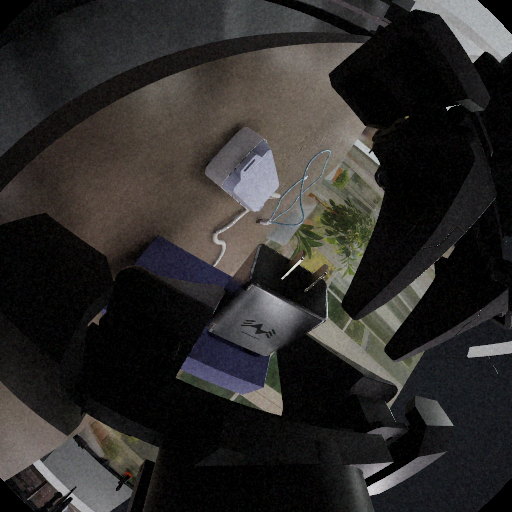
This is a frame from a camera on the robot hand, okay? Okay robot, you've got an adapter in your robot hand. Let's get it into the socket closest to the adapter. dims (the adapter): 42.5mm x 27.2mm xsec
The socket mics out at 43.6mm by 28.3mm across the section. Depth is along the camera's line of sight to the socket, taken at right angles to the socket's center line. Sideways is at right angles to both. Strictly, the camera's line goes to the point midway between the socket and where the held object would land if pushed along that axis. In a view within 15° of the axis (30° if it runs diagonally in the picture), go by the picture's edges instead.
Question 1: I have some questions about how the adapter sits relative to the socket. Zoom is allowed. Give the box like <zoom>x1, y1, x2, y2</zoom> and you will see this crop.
<zoom>120, 200, 370, 450</zoom>
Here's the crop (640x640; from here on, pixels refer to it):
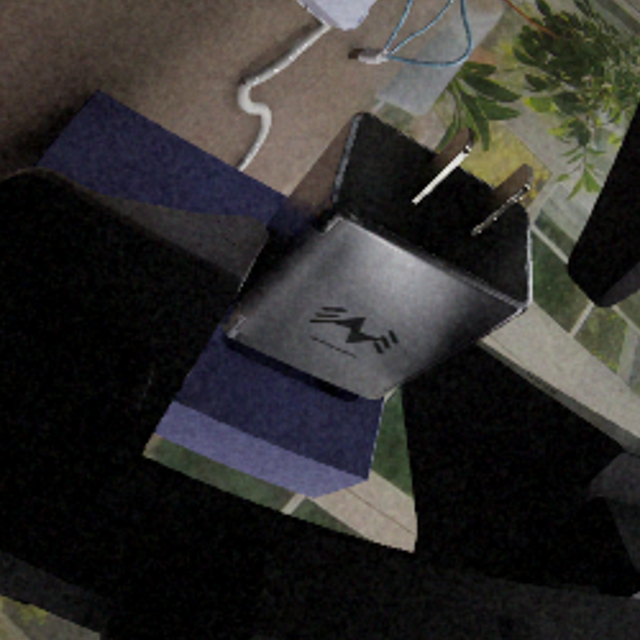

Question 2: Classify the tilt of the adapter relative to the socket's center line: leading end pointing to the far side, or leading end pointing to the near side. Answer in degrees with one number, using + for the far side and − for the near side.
0

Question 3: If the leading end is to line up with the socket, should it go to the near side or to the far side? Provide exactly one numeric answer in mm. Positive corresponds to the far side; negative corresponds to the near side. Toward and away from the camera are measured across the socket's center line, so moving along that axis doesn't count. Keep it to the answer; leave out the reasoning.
14.0

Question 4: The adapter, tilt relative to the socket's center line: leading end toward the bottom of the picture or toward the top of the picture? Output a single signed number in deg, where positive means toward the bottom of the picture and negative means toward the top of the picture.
-1

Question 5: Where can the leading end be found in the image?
(313, 322)

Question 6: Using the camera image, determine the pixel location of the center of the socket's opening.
(301, 335)

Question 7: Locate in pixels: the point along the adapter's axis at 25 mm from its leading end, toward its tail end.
(367, 276)

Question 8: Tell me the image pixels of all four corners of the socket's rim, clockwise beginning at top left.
(249, 264), (373, 326), (356, 406), (217, 343)

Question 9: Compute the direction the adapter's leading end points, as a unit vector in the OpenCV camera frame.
[-0.49, 0.60, 0.63]

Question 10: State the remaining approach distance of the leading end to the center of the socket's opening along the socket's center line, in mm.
27.7 mm

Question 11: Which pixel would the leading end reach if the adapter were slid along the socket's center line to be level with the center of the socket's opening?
(269, 361)
